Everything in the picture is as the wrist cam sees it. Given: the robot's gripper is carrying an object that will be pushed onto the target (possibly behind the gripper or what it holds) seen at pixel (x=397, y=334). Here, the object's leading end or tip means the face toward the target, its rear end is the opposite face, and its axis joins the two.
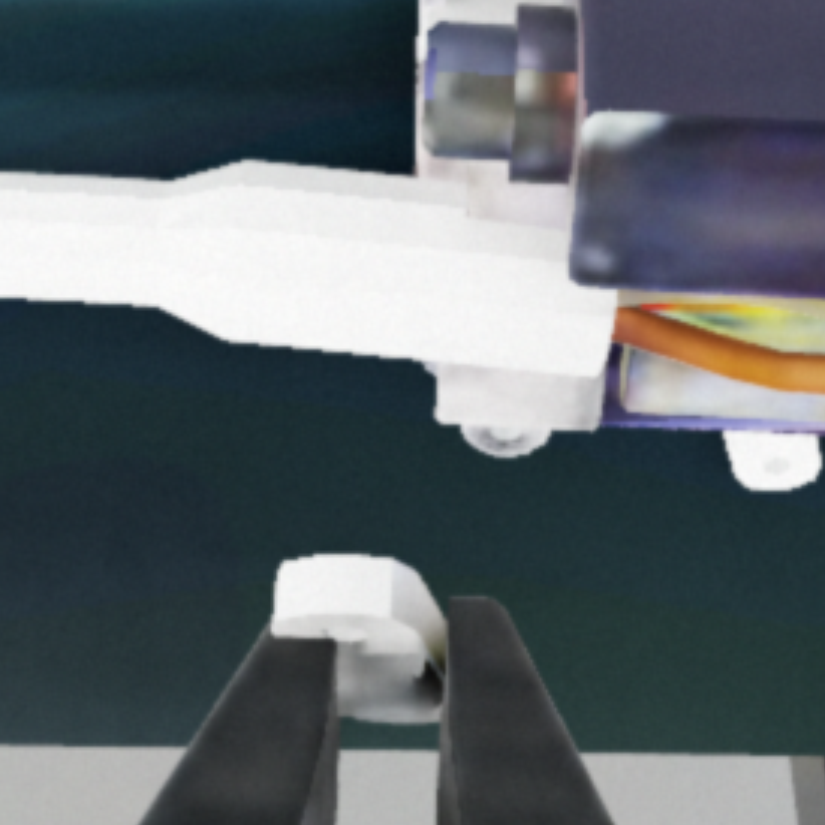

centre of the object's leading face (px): (376, 618)
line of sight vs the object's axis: 73°
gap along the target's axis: 17.6 mm
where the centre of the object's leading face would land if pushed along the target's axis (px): (396, 373)
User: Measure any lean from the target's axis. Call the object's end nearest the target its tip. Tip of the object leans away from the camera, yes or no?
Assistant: No
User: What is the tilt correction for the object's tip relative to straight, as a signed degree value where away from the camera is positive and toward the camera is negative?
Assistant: +14°
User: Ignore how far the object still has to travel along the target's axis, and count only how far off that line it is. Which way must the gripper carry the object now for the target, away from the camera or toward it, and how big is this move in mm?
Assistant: Toward the camera, 3.8 mm.
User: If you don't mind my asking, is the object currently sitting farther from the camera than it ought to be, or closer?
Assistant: farther
